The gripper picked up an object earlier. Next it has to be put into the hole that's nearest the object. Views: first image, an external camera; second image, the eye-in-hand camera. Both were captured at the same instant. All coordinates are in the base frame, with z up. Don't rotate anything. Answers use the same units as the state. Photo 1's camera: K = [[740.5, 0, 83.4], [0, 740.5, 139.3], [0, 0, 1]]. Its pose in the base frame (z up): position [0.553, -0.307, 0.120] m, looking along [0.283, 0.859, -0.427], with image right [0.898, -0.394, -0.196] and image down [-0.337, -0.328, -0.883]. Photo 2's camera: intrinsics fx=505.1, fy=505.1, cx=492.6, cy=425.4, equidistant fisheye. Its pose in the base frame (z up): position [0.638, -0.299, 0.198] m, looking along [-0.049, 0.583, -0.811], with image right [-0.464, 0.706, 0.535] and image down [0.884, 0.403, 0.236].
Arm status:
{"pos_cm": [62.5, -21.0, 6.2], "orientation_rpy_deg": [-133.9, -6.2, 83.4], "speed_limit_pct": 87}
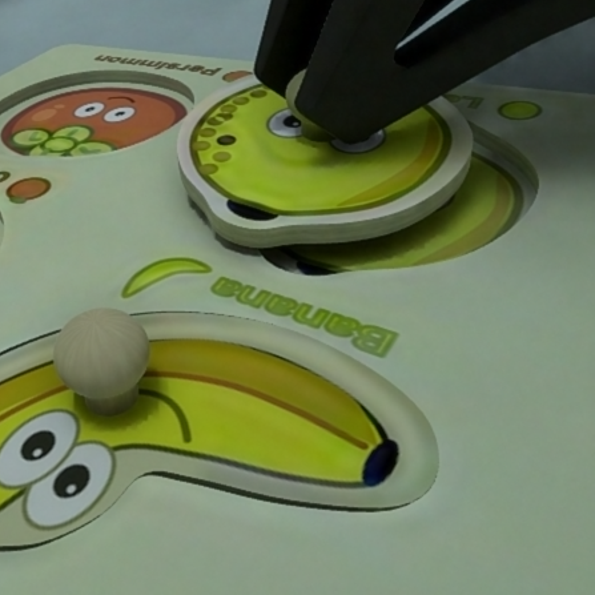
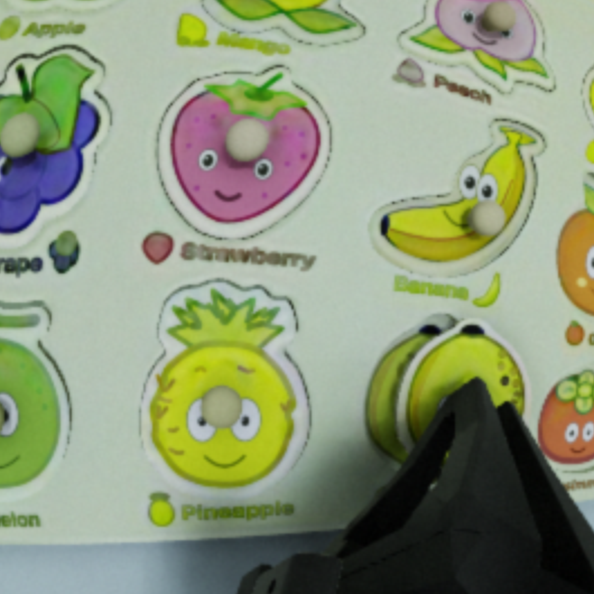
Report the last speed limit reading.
87%
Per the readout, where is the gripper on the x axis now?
62.5 cm
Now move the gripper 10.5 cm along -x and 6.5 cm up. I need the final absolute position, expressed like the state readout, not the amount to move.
[52.0, -21.0, 12.7]
